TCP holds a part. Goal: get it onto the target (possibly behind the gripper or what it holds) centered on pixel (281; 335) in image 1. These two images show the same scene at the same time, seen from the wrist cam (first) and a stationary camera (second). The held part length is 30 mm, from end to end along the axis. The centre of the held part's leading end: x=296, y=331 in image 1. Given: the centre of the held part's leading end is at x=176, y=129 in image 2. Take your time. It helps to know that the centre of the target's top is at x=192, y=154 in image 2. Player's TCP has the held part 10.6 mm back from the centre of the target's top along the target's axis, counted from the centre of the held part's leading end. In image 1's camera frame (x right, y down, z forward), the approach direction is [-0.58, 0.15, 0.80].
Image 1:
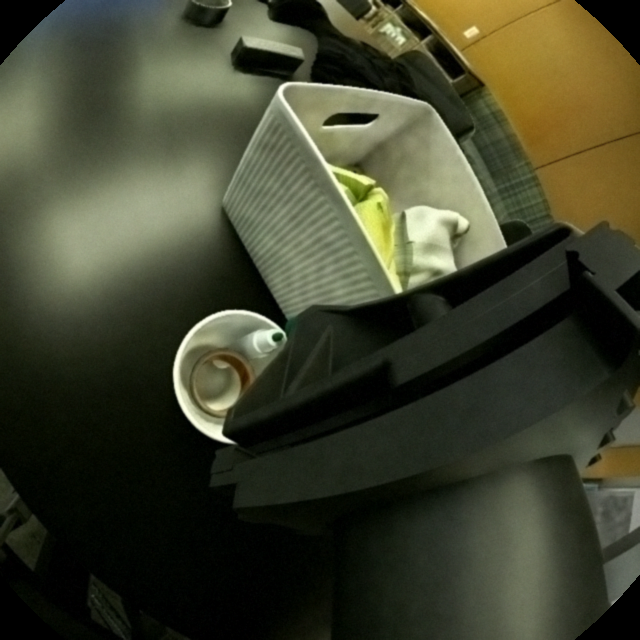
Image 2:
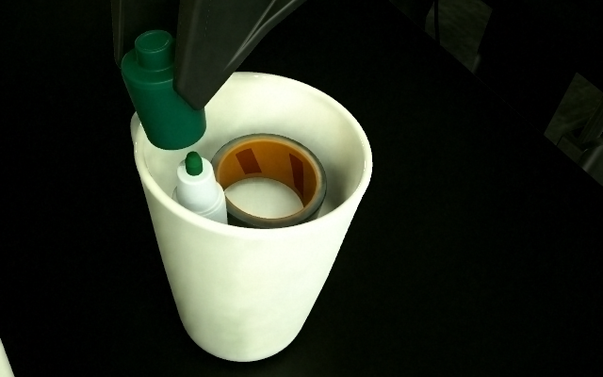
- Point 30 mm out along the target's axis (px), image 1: x=309, y=329
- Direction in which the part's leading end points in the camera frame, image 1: [-0.69, 0.18, 0.70]
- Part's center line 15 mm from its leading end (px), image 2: x=165, y=88
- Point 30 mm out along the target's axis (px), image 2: x=191, y=72
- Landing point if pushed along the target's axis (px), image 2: x=178, y=156
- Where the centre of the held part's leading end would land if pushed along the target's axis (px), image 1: x=287, y=333
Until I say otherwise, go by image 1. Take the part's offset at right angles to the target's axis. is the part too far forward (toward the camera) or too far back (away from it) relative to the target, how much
too far back, 4.4 mm
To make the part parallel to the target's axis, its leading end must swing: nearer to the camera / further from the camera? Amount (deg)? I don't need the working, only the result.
9° further
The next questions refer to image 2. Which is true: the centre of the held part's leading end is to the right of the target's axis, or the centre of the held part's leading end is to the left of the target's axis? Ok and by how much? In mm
4.3 mm left
